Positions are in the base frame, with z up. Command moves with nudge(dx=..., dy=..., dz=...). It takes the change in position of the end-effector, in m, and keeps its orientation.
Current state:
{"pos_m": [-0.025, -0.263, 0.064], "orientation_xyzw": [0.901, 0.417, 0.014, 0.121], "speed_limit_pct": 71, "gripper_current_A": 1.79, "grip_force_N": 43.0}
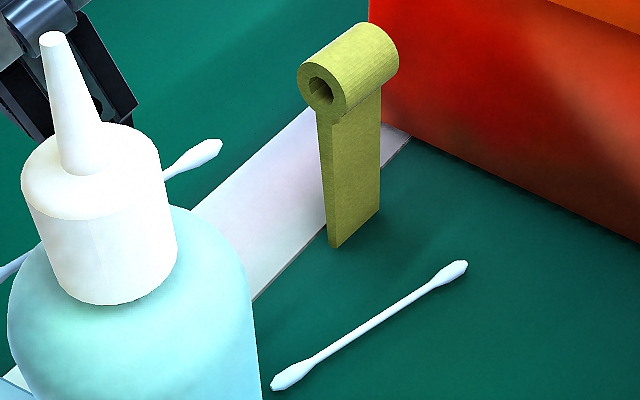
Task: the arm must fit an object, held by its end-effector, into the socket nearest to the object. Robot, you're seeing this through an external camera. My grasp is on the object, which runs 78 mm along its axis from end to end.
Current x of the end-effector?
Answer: -0.025
